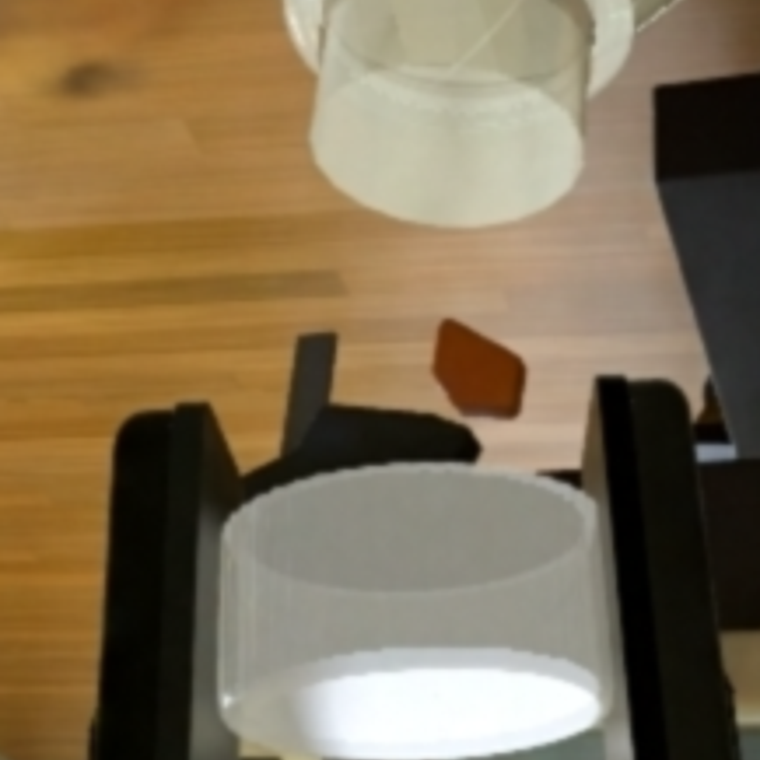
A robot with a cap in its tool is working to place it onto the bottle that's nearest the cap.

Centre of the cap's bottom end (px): (414, 537)
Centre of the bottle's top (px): (446, 152)
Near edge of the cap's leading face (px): (422, 460)
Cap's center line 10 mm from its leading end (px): (419, 669)
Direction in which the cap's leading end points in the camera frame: [-0.05, -0.86, 0.52]
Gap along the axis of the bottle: 35 mm
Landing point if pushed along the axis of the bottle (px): (448, 164)
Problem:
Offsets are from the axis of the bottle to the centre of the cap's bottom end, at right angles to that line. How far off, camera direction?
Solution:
2 mm too far from the camera.
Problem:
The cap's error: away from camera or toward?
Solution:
Away from the camera.
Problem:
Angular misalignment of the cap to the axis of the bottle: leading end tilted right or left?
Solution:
Left
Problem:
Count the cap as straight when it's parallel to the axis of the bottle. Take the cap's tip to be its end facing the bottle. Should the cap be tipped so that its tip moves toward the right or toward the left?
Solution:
Its tip should move toward the right.
